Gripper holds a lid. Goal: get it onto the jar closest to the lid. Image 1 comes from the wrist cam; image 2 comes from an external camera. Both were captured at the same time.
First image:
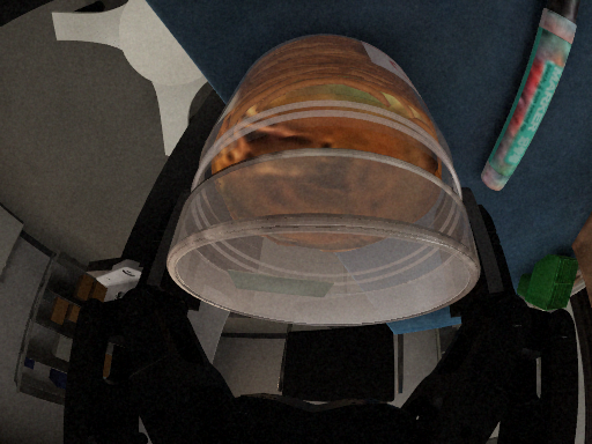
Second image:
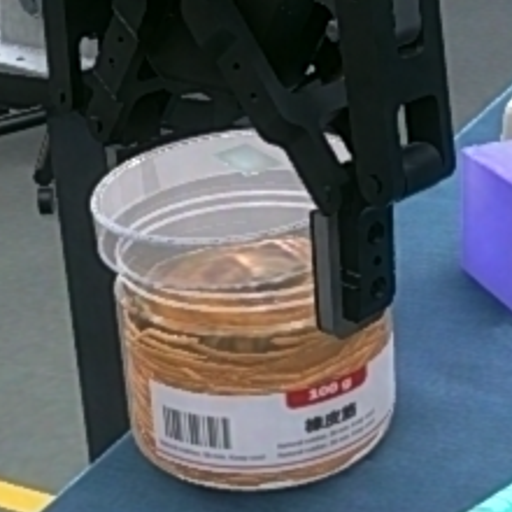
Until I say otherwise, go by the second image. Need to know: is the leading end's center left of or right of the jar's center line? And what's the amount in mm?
left, 2.9 mm
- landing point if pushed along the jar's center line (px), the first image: [324, 240]
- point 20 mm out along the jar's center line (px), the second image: [247, 174]
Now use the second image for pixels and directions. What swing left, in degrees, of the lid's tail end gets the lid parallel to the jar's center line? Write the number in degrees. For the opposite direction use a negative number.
-3.6
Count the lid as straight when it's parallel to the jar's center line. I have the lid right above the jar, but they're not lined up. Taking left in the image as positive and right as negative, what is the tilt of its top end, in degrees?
3.6°
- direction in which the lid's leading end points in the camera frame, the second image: [0.09, 0.90, 0.42]
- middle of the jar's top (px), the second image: [251, 237]
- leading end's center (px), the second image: [240, 225]
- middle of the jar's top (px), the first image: [326, 234]
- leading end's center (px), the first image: [323, 254]
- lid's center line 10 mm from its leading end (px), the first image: [322, 287]
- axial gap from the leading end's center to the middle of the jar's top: 4.9 mm
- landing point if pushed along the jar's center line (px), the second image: [241, 240]
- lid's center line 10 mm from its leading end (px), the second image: [235, 193]
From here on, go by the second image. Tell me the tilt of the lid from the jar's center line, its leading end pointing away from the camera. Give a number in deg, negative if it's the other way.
2.2
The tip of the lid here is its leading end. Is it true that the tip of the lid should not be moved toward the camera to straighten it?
No
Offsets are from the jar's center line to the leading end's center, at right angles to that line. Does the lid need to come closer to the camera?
No.
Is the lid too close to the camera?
Yes.
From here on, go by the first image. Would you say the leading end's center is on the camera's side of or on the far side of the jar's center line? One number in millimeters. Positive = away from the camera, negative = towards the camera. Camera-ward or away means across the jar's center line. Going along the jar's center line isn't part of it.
3.3
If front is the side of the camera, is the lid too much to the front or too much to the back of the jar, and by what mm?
Too much to the back, 3.3 mm.
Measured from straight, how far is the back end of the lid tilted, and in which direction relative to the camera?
4.2°, away from the camera
